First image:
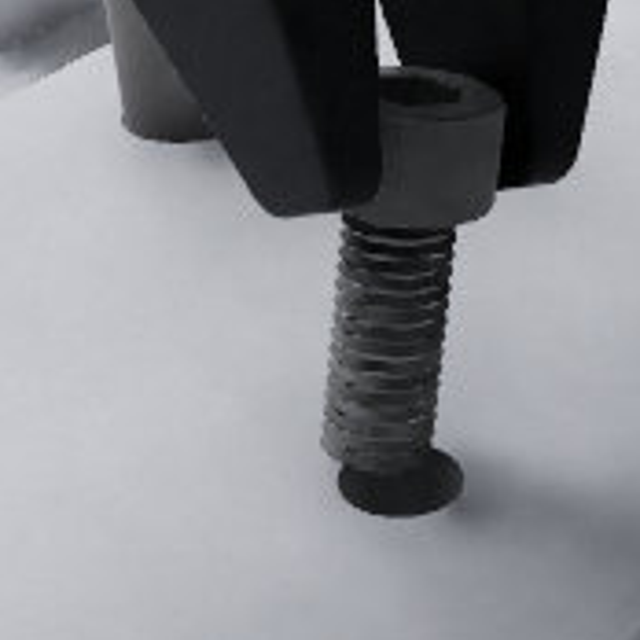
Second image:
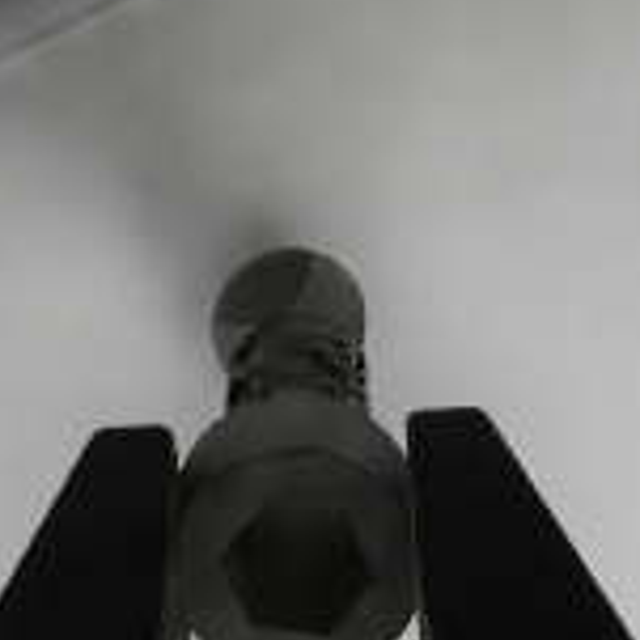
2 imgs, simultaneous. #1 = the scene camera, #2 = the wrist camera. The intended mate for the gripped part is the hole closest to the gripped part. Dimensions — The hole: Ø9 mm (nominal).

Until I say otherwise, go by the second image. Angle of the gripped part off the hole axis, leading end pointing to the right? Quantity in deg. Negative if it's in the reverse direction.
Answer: 12.7

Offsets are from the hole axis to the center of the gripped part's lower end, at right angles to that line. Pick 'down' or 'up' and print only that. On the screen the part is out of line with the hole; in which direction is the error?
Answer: down

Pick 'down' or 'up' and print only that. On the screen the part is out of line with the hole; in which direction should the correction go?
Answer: up
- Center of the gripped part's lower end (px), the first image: (375, 448)
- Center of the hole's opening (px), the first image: (400, 478)
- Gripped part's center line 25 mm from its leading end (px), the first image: (408, 133)
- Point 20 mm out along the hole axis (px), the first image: (374, 240)
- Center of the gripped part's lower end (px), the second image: (298, 377)
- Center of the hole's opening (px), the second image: (289, 324)
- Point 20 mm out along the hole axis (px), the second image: (370, 437)
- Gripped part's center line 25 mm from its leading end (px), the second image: (296, 543)
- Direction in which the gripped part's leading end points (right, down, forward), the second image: [0.06, -0.18, 0.98]
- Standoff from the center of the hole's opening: 1.1 mm
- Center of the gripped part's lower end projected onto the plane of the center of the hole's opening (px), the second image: (294, 372)
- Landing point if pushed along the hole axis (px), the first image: (377, 460)

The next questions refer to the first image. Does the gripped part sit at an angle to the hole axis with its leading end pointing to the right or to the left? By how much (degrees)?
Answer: Left, 10.9°

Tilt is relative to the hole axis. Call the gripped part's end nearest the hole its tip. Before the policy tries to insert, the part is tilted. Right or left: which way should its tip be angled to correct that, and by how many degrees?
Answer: Right, 10.9 degrees
